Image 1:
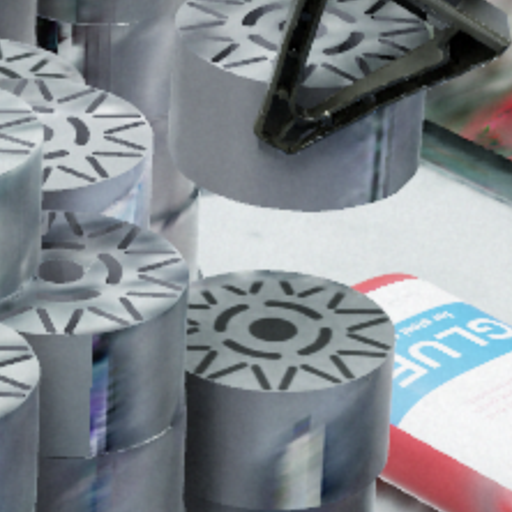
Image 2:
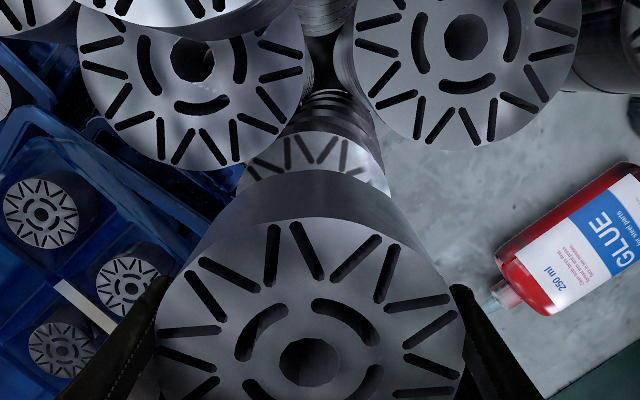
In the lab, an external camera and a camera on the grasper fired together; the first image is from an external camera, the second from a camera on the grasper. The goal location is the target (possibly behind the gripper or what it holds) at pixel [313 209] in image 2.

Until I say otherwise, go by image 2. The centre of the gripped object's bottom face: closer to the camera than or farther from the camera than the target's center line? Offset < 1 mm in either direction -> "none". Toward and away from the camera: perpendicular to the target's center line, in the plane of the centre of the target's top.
farther
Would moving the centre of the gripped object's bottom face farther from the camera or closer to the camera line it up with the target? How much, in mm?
3 mm closer
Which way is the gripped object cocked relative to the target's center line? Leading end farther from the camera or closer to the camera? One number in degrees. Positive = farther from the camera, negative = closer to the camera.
-1
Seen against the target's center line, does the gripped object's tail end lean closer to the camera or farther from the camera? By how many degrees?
1° farther
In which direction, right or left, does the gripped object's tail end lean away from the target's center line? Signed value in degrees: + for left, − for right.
0
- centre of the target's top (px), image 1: [273, 329]
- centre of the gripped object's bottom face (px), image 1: [293, 151]
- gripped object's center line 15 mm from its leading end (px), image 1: [296, 106]
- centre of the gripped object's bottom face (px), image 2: [312, 277]
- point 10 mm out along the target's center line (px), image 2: [313, 217]
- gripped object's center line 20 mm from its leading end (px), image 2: [311, 312]
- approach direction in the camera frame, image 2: [0.00, -0.30, 0.95]
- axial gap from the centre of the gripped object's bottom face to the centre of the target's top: 60 mm
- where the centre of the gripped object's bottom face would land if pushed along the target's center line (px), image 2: [314, 216]
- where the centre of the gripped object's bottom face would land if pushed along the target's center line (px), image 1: [284, 328]
